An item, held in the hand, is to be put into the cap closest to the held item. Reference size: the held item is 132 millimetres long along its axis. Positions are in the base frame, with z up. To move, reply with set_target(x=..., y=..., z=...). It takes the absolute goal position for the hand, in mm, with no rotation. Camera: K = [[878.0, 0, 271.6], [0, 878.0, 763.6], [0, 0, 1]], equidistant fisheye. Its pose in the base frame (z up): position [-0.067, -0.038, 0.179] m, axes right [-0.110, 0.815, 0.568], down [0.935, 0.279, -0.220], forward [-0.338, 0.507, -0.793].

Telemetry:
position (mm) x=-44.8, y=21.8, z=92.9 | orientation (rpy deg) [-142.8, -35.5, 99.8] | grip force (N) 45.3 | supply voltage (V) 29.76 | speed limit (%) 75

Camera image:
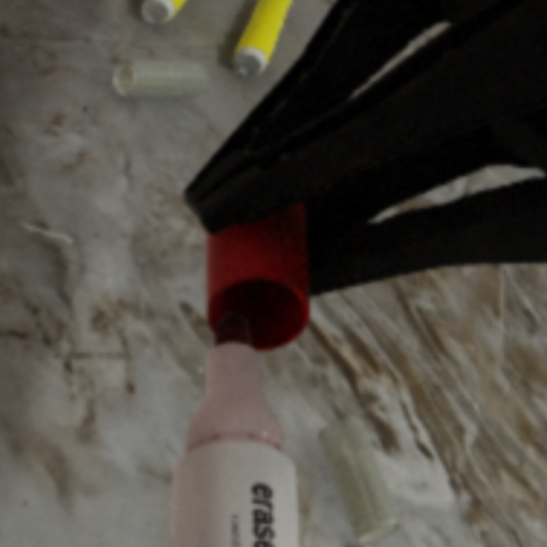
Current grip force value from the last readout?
45.3 N

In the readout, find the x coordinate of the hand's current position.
-44.8

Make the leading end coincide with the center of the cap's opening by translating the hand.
set_target(x=-52.4, y=27.5, z=89.3)
